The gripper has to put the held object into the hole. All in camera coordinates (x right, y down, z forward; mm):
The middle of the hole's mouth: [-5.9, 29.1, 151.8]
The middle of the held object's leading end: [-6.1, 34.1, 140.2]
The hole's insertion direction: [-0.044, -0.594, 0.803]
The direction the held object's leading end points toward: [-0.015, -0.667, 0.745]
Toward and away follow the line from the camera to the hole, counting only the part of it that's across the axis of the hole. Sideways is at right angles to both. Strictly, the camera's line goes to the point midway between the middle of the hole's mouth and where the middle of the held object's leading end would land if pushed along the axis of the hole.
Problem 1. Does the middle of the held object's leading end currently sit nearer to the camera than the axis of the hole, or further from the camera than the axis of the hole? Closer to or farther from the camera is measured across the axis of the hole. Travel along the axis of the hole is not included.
nearer

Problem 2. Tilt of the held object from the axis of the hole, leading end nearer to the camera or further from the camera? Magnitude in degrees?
nearer, 5°

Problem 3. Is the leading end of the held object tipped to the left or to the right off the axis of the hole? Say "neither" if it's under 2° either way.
neither

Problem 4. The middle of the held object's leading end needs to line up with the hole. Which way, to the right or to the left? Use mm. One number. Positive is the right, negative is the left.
0.8
